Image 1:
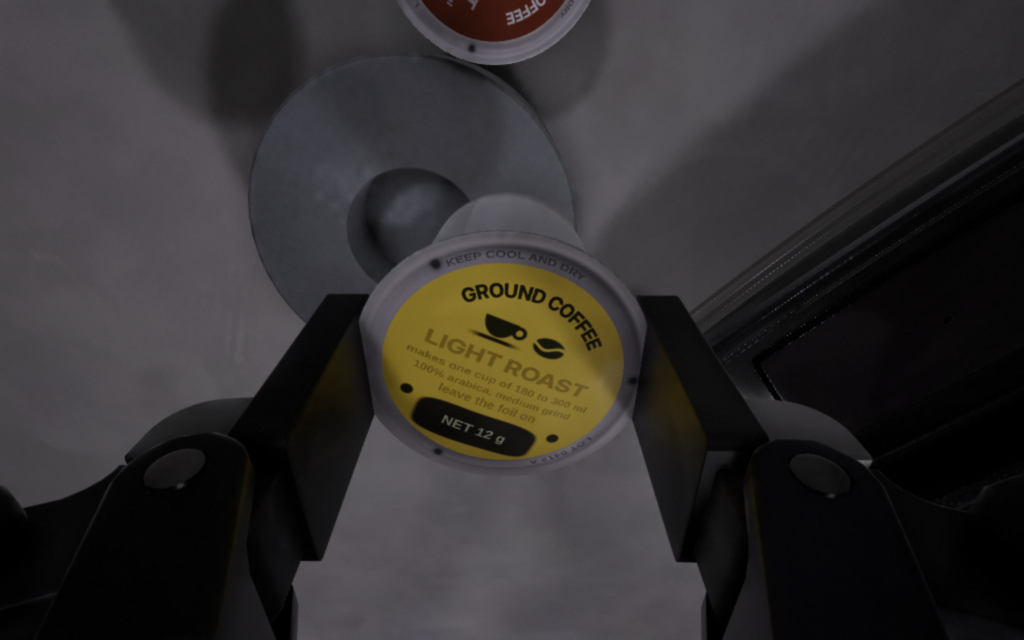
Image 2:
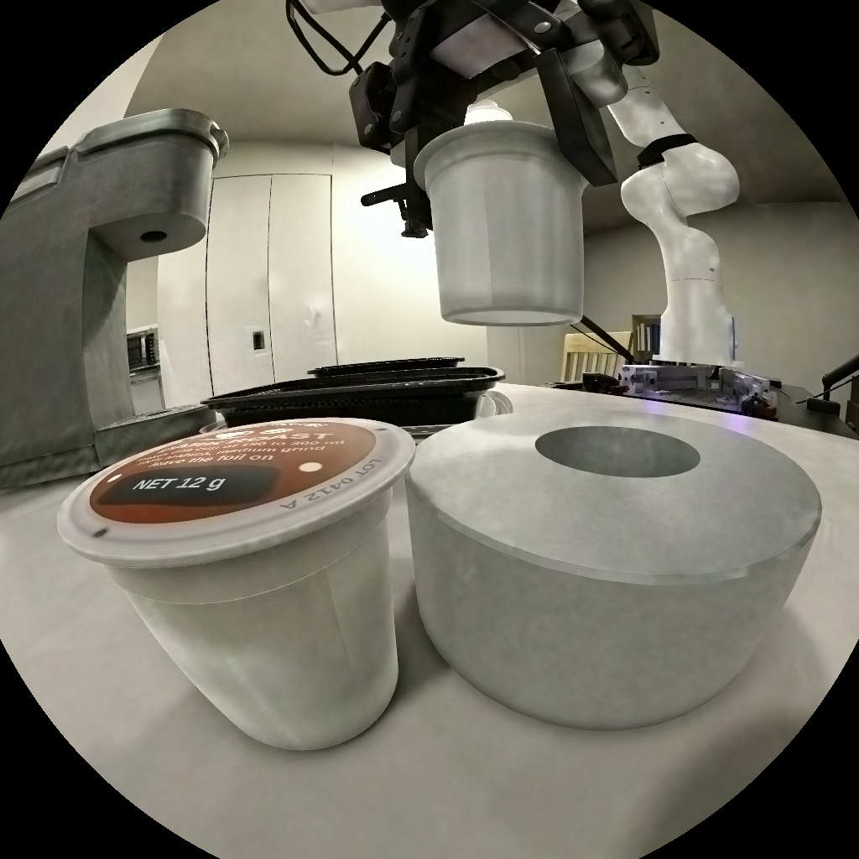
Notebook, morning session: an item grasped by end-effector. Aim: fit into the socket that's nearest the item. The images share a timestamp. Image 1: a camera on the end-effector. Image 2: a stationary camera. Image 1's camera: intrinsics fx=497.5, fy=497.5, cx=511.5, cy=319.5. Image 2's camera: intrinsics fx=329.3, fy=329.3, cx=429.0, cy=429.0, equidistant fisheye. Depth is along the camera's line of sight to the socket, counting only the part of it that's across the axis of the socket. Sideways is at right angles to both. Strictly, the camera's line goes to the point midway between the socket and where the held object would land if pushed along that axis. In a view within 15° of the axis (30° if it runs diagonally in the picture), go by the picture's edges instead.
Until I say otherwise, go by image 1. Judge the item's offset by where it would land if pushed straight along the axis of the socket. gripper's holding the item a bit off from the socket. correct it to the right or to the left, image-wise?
to the left
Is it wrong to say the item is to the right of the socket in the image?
No
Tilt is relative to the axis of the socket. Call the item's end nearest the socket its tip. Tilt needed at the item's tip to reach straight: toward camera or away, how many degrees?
Away, 3°
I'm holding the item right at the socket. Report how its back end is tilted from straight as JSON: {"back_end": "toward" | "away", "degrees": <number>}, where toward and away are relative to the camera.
{"back_end": "away", "degrees": 3}
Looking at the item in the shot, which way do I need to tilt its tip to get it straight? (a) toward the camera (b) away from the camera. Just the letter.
b
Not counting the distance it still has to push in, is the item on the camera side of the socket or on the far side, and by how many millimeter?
On the camera side, 11 mm.
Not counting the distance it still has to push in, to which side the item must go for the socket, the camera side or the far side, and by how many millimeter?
To the far side, 11 mm.
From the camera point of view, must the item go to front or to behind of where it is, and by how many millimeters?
To behind, 11 mm
